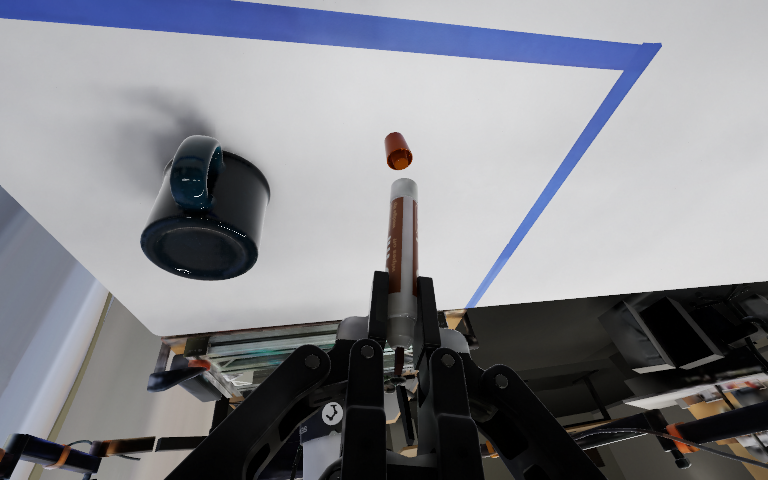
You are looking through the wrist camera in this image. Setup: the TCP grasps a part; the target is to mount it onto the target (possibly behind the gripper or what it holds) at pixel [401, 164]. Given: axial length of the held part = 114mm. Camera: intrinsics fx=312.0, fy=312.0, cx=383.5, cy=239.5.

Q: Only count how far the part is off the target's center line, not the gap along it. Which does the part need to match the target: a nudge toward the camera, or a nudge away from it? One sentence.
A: It needs a nudge toward the camera.
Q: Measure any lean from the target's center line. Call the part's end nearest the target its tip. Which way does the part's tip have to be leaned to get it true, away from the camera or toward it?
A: Toward
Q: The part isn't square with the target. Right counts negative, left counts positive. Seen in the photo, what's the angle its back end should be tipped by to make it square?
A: -12°
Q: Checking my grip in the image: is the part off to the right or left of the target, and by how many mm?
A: Left, 2.8 mm
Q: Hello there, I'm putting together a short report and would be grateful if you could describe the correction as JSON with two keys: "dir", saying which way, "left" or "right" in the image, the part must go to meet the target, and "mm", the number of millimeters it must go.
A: {"dir": "right", "mm": 2.8}
